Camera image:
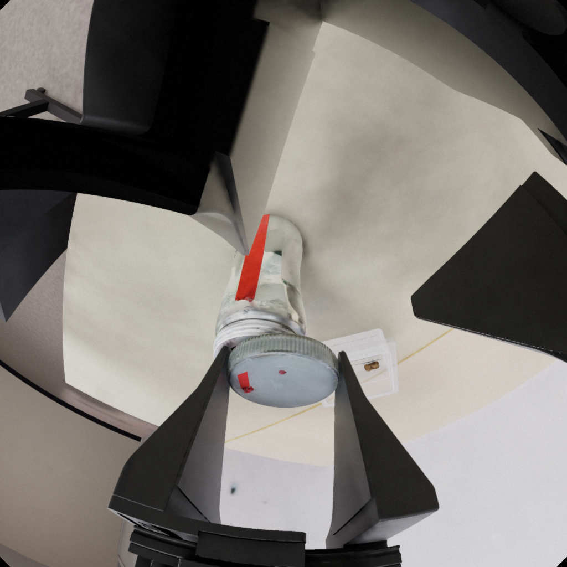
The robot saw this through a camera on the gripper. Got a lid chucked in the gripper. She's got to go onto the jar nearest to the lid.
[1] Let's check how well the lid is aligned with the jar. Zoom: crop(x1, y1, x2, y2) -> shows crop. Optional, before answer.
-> crop(120, 270, 370, 520)
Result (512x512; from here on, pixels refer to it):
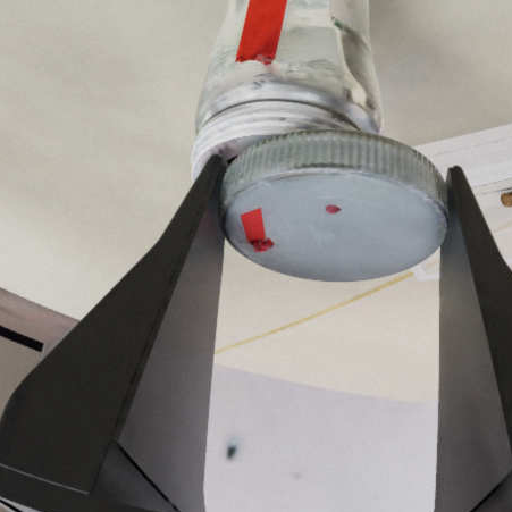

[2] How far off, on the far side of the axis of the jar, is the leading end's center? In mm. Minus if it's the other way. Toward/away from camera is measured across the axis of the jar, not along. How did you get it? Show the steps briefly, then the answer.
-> Leading end at (334, 198), jar at (281, 189)
Gap along the axis ≈ 3.4 mm
Pushed straight on, it lands at (334, 186)
Its miss has a component of 7.6 px closer to the camera
Scale that way ≈ 2.22 px/mm
Offset = 7.6 / 2.22 = 3.4 mm
Answer: -3.4

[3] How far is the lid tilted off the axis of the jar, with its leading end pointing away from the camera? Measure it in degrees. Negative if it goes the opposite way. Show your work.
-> If it were straight, the lid would be seen about 58° from end-on
It's seen about 57° from end-on
Its rear end leans 58 - 57 = 1° closer to the camera, so its leading end points farther from the camera
Answer: +1

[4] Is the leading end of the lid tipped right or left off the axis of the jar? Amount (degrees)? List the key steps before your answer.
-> Leading end at (334, 198)
10 mm back along its center line: (332, 234)
If it were straight, that would be at (333, 235)
The difference has a component of 0.3 px left
At about 4.46 px/mm, that's 0.3 / 4.46 = 0.1 mm
Its rear end leans asin(0.1 / 10) = 1° that way, so its leading end points right
Answer: 1° right

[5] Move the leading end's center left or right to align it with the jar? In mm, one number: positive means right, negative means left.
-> -12.7

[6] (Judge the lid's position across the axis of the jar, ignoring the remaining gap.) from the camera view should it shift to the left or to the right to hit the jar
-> to the left
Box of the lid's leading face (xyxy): [223, 126, 445, 249]
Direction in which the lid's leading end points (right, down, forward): [0.03, -0.63, 0.77]
